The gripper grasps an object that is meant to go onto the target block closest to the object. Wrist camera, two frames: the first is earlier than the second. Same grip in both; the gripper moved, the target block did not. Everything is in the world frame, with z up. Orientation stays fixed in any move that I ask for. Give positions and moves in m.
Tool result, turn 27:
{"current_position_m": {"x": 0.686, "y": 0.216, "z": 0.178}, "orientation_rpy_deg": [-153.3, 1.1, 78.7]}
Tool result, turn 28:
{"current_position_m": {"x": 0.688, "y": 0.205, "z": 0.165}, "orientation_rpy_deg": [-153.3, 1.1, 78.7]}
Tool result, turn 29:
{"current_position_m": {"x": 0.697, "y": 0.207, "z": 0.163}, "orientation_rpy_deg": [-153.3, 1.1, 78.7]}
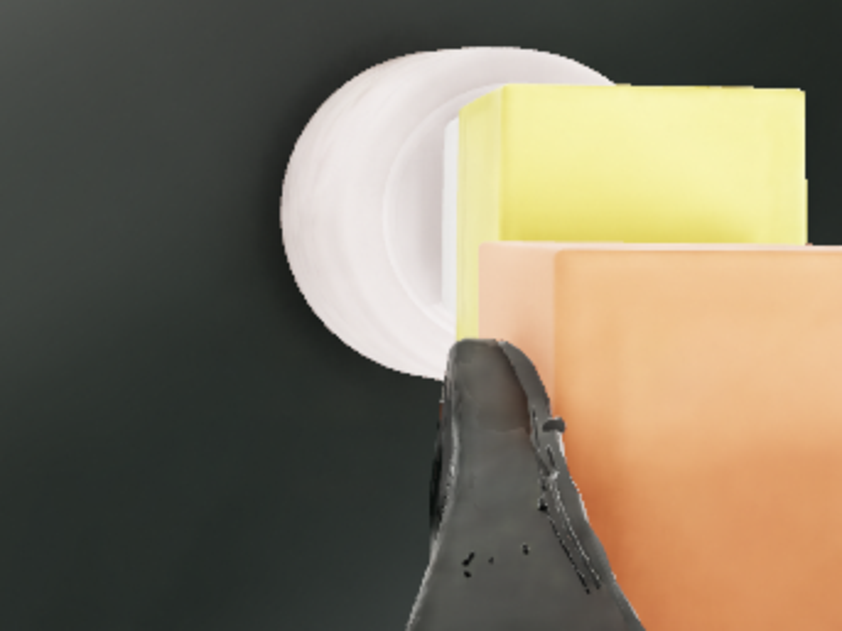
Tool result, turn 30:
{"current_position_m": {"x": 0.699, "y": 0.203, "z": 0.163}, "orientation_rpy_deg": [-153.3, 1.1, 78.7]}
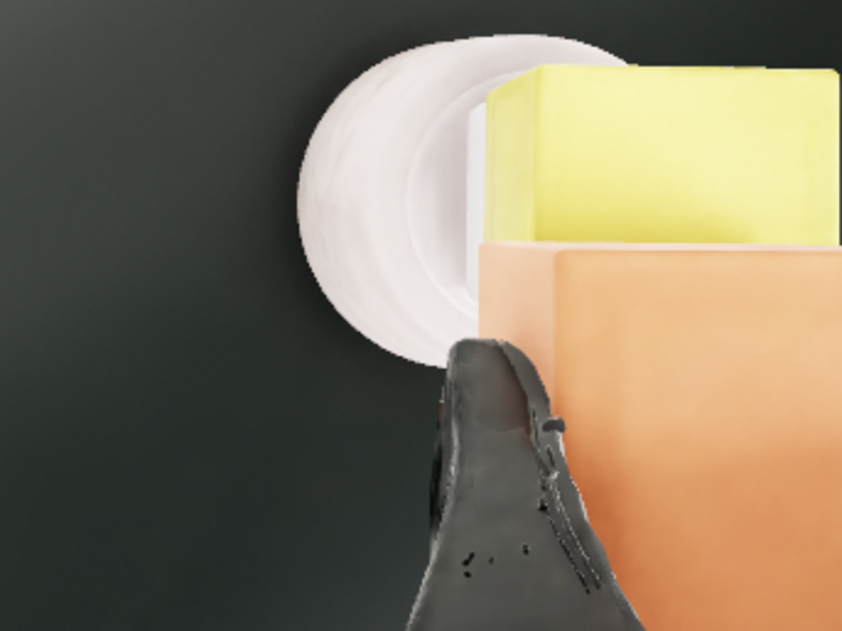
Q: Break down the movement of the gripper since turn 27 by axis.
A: {"x": 0.013, "y": -0.013, "z": -0.015}

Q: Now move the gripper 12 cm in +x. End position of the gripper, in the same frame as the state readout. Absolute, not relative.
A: {"x": 0.819, "y": 0.203, "z": 0.163}
